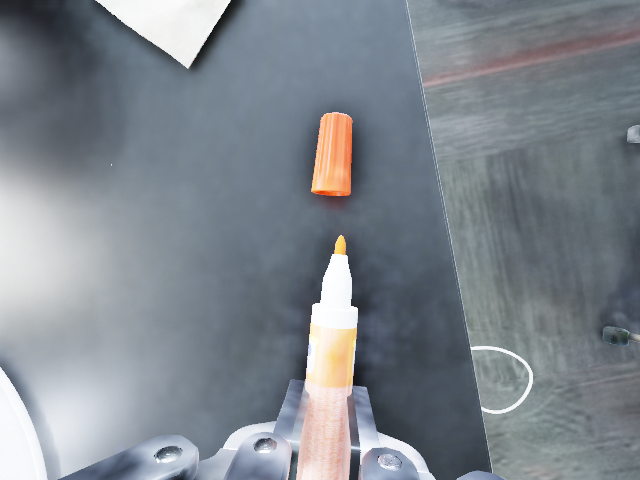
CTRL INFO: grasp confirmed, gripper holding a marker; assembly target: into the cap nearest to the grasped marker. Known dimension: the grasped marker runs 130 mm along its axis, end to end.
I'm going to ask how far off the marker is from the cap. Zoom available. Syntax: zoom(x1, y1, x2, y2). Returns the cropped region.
zoom(270, 170, 420, 320)
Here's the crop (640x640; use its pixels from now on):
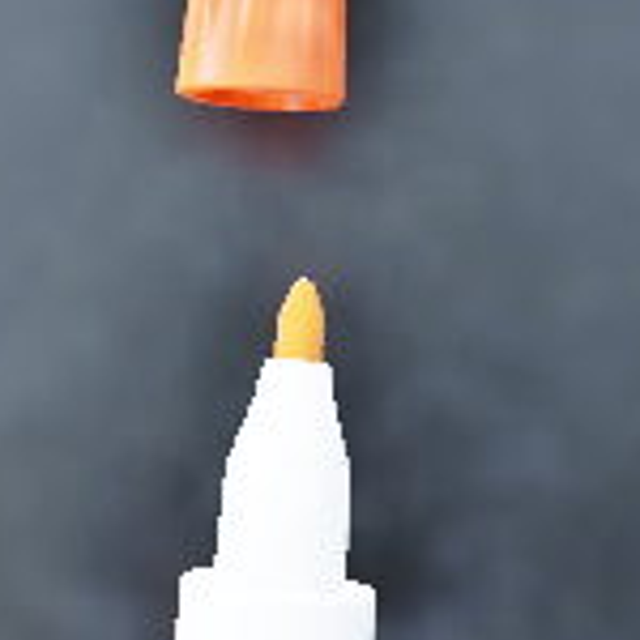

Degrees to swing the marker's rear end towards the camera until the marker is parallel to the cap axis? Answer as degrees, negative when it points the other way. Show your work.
If it were straight, the marker would be seen about 90° from end-on
It's seen about 85° from end-on
Its rear end leans 90 - 85 = 5° towards the camera, so its leading end points away from the camera
Answer: -5

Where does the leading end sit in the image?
x=304, y=278

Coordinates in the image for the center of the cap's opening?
x=259, y=99

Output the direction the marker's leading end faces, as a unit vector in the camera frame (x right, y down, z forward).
[0.09, -0.99, 0.07]

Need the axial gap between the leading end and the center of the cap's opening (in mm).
15.0 mm

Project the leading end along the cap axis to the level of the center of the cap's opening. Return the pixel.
x=319, y=97

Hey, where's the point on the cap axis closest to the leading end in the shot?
x=245, y=273

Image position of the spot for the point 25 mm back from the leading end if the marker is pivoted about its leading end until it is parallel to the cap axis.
x=280, y=575
